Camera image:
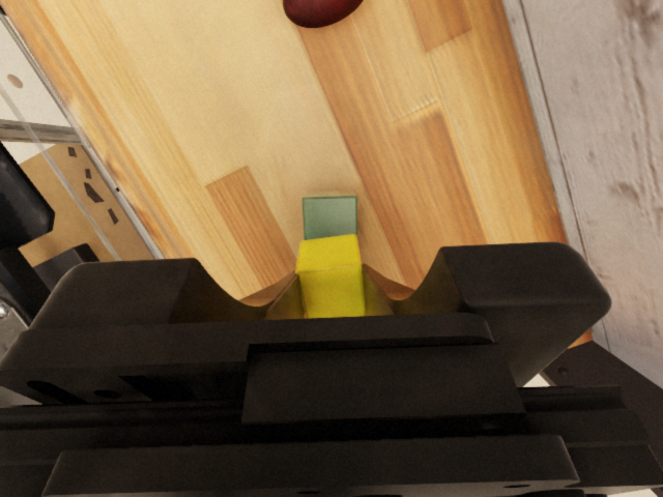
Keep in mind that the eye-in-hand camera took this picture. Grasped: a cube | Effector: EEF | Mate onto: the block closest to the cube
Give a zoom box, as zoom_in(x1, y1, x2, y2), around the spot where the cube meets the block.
zoom_in(230, 170, 430, 370)
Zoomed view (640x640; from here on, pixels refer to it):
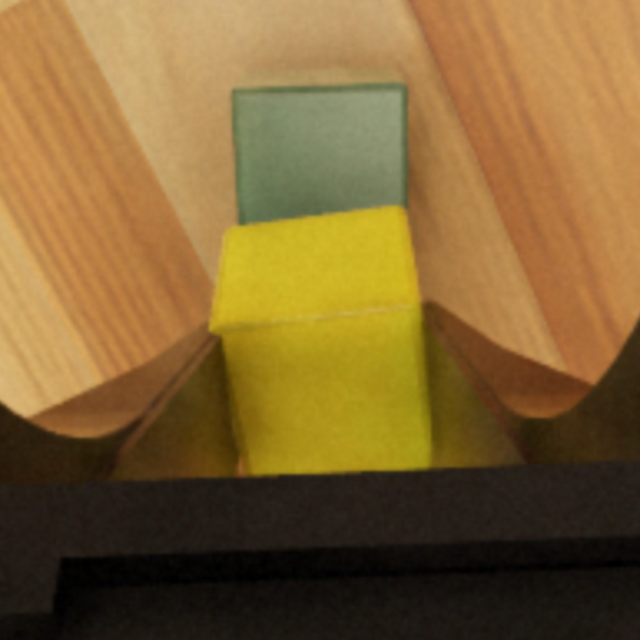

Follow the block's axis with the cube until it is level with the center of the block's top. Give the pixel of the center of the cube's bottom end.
[325, 267]

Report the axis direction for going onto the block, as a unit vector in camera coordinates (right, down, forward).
[-0.01, -0.27, 0.96]

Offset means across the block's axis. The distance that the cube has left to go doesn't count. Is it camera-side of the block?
No.

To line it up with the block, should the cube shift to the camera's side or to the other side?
the camera's side

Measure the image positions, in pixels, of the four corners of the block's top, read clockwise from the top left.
[228, 88], [408, 82], [412, 415], [247, 421]

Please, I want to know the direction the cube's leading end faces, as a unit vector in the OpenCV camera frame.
[-0.01, -0.49, 0.87]

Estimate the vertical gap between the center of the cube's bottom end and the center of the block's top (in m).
0.015 m

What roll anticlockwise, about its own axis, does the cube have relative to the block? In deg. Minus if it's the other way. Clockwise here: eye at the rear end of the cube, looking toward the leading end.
+6

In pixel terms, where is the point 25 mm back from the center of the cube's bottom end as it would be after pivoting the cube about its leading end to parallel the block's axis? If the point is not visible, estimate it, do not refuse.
[329, 349]

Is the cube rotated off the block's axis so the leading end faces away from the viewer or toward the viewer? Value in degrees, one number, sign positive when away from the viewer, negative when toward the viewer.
-14

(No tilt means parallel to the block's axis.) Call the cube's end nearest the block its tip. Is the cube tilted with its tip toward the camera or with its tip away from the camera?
It's tilted 14° with its tip toward the camera.

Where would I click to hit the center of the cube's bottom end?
[327, 293]

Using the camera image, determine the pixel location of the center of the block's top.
[324, 259]
